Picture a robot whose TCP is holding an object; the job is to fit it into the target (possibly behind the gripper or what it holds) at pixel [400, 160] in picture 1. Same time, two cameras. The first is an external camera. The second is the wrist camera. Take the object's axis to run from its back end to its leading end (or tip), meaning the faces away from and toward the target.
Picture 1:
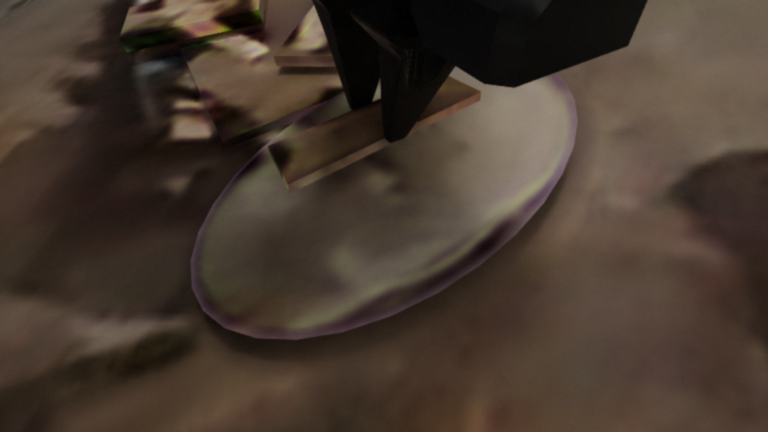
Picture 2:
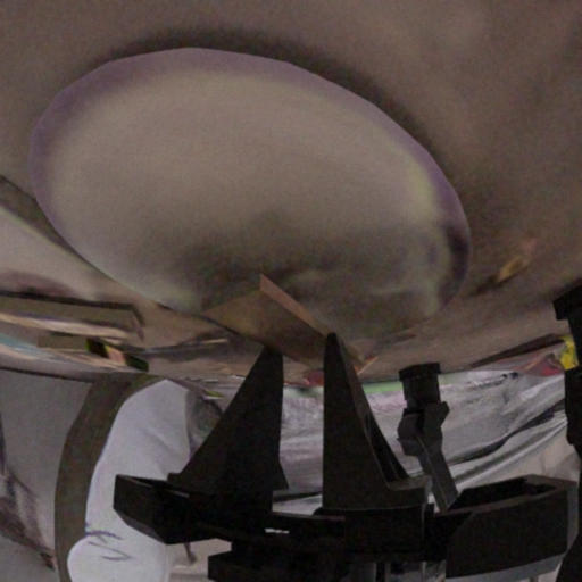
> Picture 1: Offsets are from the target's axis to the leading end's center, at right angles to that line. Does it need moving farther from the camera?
No.
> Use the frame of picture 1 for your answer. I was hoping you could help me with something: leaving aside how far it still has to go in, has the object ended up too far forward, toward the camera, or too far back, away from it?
back
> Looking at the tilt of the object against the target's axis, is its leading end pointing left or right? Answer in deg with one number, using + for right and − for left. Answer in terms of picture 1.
-3
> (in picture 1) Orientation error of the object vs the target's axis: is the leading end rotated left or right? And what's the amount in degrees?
Left, 3°
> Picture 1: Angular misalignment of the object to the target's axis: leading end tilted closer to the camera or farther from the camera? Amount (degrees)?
Closer, 2°
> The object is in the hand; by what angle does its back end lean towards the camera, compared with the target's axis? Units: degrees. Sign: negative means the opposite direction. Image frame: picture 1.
-2
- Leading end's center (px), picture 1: (376, 128)
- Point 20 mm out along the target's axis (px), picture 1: (398, 132)
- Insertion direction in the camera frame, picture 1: [0.09, 0.64, 0.77]
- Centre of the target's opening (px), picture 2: (310, 286)
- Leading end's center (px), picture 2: (302, 336)
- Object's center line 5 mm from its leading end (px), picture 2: (302, 346)
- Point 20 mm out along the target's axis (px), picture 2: (314, 327)
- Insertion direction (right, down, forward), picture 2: [-0.05, -0.91, 0.41]
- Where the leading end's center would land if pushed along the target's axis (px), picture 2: (299, 295)
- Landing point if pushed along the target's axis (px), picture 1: (380, 157)
